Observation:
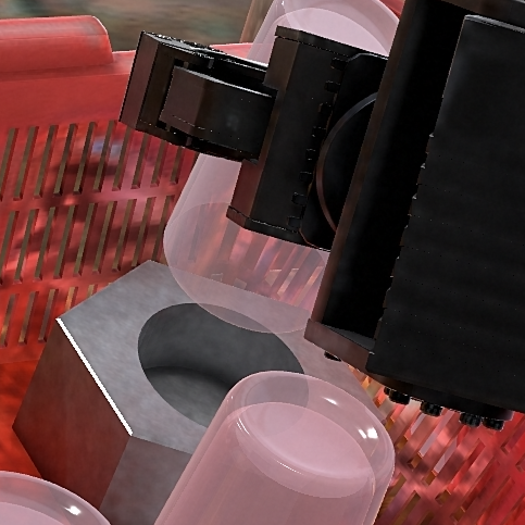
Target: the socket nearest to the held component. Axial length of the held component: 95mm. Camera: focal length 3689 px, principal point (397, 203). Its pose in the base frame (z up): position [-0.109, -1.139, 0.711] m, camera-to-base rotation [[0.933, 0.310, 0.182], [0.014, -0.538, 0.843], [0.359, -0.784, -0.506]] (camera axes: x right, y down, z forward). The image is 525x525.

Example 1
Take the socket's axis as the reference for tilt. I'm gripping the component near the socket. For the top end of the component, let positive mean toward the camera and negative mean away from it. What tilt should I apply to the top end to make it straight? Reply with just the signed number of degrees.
-1.9
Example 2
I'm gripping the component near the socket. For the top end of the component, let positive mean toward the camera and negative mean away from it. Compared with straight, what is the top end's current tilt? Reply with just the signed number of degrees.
1.9
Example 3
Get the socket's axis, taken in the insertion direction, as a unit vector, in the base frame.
[0.00, 0.00, -1.00]
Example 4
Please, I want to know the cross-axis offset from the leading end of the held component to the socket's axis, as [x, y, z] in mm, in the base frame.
[9.7, 19.9, 0.0]
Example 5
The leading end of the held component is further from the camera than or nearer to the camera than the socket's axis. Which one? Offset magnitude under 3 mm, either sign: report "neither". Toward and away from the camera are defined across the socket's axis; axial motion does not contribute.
Nearer
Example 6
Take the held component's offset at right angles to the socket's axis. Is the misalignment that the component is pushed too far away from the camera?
No
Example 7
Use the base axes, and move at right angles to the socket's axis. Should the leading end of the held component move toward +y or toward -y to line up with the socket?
+y
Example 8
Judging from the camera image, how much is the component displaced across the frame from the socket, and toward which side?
6.0 mm toward the left
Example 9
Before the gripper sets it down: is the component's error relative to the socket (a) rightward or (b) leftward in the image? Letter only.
b
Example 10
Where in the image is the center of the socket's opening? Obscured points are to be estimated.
(223, 368)
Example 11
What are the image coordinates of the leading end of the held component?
(247, 267)
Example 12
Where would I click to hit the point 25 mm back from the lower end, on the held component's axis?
(274, 204)
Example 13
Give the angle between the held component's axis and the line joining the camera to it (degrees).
55.8
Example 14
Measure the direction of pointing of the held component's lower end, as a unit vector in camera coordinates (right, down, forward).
[-0.35, 0.77, 0.54]
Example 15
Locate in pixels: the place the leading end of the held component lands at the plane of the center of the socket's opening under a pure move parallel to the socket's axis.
(191, 396)
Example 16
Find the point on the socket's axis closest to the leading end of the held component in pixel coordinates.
(279, 241)
